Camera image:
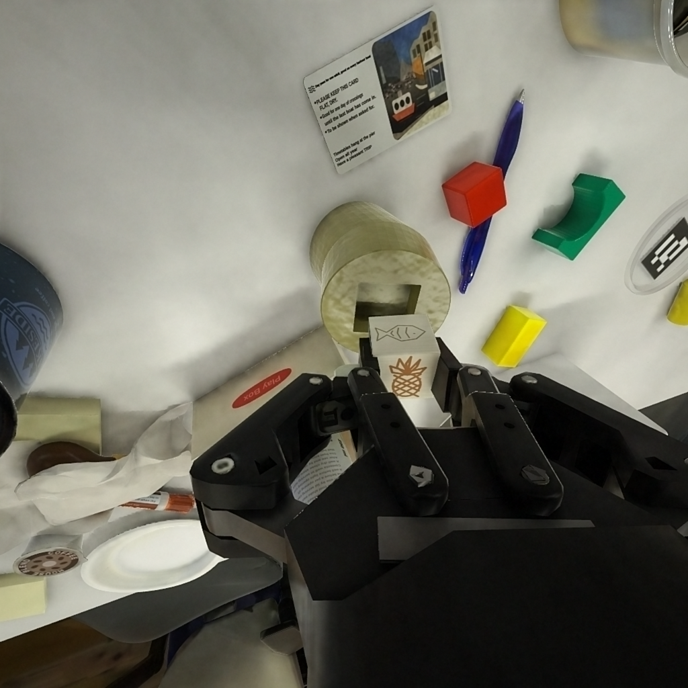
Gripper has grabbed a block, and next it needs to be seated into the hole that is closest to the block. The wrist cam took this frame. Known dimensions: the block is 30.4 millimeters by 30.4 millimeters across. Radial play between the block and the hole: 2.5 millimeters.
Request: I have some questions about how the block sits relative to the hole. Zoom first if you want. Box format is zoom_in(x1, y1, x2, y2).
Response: zoom_in(310, 250, 460, 400)
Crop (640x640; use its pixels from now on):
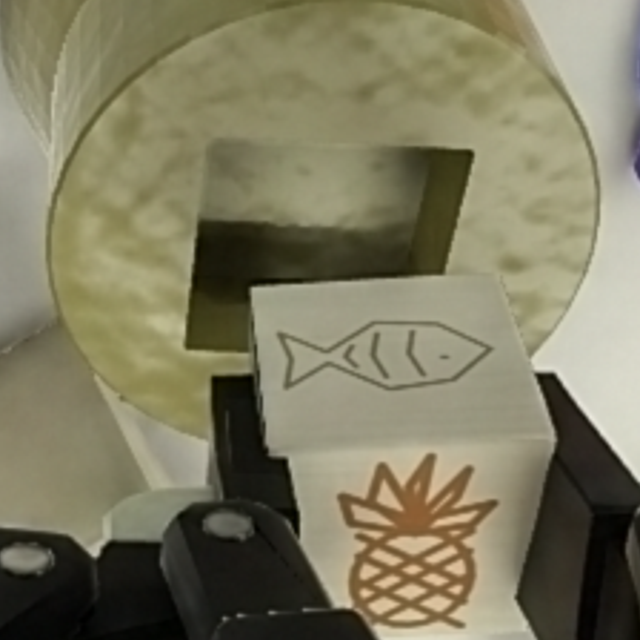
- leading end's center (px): [369, 376]
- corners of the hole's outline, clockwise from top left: [206, 137], [476, 149], [423, 359], [183, 350]
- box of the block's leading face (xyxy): [246, 268, 500, 472]
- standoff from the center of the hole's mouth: 22.7 mm
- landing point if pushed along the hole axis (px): [345, 270]
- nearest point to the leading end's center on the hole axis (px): [343, 361]

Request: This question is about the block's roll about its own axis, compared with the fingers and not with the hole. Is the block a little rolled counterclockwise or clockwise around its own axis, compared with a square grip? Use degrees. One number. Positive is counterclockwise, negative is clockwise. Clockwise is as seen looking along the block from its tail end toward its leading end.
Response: 5.1

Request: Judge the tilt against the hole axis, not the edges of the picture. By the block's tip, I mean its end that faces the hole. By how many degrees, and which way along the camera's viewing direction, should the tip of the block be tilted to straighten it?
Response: 3.0° toward the camera

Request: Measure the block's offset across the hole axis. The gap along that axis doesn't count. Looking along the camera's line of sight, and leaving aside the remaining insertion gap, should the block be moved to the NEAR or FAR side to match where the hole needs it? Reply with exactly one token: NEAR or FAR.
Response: NEAR

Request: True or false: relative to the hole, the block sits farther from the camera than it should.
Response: True

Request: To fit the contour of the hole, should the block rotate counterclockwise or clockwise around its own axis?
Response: clockwise

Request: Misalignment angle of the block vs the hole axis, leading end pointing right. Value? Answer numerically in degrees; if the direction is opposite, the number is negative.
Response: 0.4

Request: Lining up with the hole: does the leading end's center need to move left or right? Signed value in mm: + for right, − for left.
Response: -2.7

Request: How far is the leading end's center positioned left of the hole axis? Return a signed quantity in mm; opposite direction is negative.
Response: -2.7
